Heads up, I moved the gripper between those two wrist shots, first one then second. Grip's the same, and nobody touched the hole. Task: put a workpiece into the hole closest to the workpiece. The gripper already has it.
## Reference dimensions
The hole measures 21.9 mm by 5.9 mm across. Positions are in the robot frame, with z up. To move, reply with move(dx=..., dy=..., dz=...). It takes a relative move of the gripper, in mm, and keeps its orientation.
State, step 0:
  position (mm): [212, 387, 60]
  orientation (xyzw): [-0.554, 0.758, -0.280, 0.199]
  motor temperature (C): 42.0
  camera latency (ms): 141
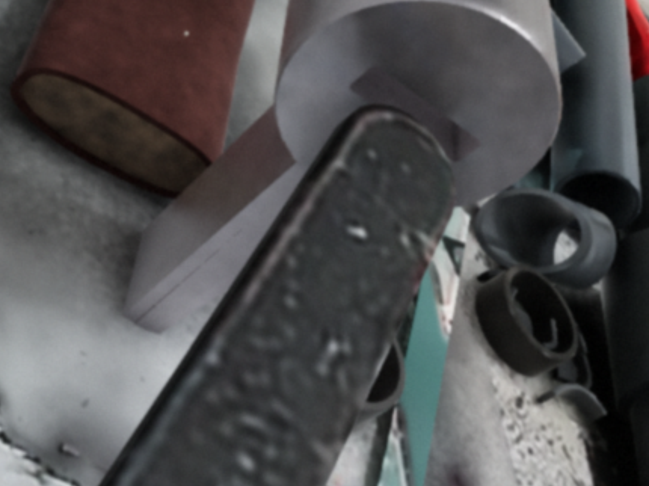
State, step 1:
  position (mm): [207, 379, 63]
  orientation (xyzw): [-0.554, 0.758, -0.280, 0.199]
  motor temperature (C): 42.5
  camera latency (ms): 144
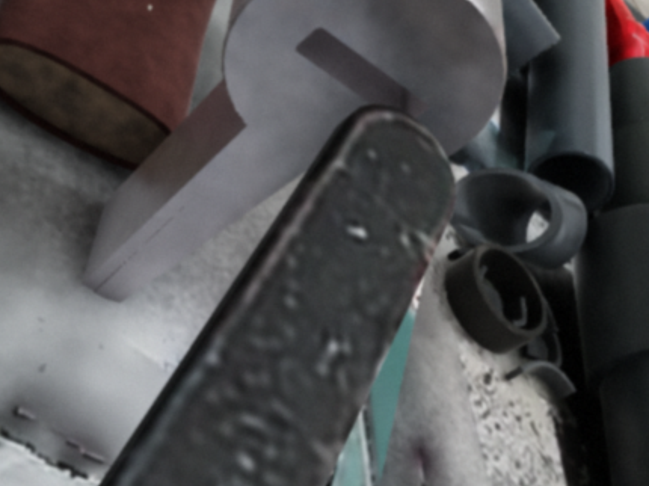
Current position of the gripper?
[207, 379, 63]
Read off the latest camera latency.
144 ms
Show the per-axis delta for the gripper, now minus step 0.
[-5, -8, 3]
